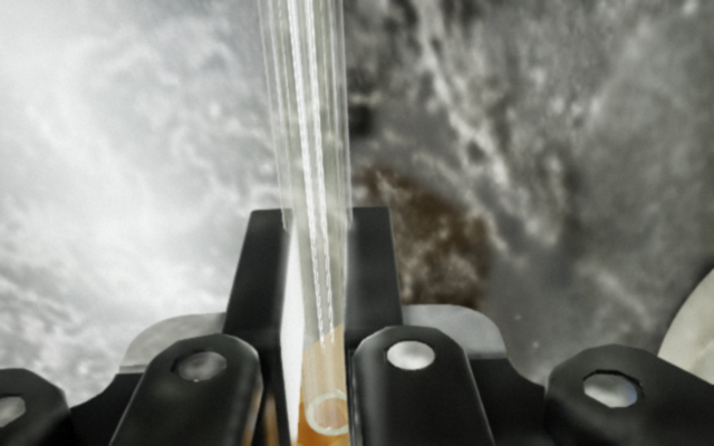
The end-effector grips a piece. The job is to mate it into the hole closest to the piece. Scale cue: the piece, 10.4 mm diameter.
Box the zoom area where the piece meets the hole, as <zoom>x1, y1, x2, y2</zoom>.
<zoom>250, 266, 430, 446</zoom>
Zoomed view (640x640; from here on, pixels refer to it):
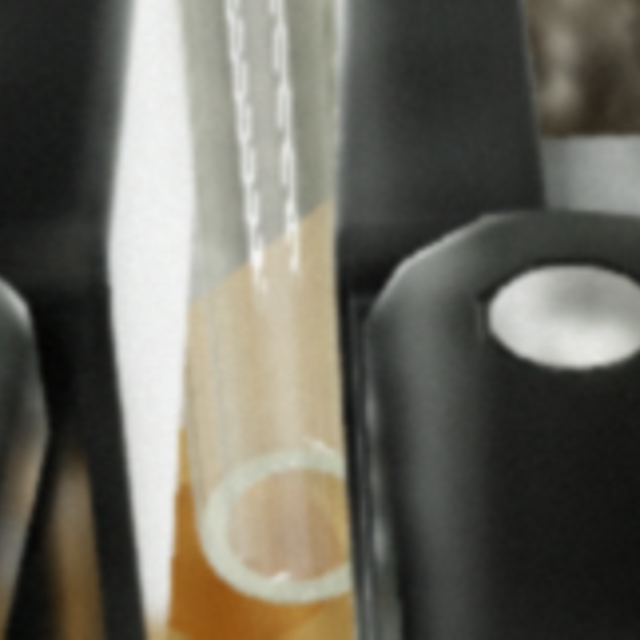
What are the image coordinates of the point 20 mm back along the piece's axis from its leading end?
(275, 247)
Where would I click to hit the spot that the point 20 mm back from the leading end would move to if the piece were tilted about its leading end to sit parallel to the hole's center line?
(310, 245)
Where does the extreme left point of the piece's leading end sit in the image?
(198, 529)
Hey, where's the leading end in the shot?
(297, 526)
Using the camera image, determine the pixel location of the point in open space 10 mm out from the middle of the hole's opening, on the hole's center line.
(238, 424)
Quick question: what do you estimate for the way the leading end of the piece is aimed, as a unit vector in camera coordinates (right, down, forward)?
[0.03, 0.82, 0.57]
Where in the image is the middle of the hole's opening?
(234, 556)
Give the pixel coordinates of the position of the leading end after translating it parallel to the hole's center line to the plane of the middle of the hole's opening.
(296, 554)
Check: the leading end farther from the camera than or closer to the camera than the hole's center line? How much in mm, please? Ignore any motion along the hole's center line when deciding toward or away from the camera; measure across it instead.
0.2 mm farther
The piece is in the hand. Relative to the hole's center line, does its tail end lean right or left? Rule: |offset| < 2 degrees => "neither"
Left
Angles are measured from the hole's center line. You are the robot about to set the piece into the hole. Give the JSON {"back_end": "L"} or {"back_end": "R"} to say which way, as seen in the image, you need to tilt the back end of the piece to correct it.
{"back_end": "R"}
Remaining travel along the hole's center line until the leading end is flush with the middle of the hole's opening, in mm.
2.2 mm
